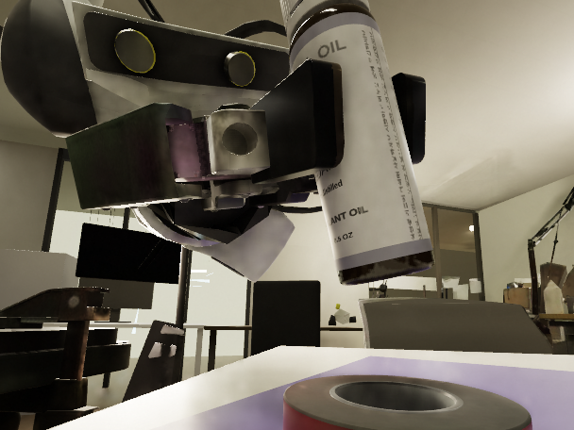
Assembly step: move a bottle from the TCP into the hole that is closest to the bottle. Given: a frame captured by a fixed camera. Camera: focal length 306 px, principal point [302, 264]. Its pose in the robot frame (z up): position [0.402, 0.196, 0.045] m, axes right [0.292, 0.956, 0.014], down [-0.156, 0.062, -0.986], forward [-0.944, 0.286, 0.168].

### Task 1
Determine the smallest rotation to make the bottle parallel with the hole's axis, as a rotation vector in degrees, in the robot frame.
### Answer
[-15, -3, 0]

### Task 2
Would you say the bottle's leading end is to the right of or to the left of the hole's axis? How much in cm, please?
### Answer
Left, 0.02 cm

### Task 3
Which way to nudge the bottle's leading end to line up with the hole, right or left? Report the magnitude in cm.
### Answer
Right, 0.02 cm

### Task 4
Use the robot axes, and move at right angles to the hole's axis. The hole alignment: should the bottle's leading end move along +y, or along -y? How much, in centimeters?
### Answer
+y, 0.06 cm

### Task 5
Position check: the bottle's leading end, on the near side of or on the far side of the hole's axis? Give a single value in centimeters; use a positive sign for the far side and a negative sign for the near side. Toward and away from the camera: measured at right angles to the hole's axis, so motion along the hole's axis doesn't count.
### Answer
-0.09

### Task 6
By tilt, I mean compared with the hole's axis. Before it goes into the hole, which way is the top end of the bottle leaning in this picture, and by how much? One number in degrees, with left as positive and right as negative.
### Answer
11°

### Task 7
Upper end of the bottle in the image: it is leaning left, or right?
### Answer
left

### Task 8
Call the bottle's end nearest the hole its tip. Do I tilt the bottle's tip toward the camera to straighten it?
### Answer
Yes.

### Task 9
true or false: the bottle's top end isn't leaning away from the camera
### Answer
true

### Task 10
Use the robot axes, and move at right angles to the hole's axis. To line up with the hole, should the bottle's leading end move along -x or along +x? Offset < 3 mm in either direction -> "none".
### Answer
none

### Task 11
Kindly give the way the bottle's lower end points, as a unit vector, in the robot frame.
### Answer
[-0.04, 0.25, -0.97]
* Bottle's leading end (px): [386, 277]
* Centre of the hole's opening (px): [391, 393]
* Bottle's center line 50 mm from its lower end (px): [341, 86]
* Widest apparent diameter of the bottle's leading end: 97 px
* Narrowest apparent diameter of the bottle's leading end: 5 px
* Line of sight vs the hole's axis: 77°
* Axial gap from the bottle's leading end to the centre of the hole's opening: 2.77 cm
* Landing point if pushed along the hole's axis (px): [390, 394]
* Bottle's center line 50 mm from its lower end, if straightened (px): [380, 97]
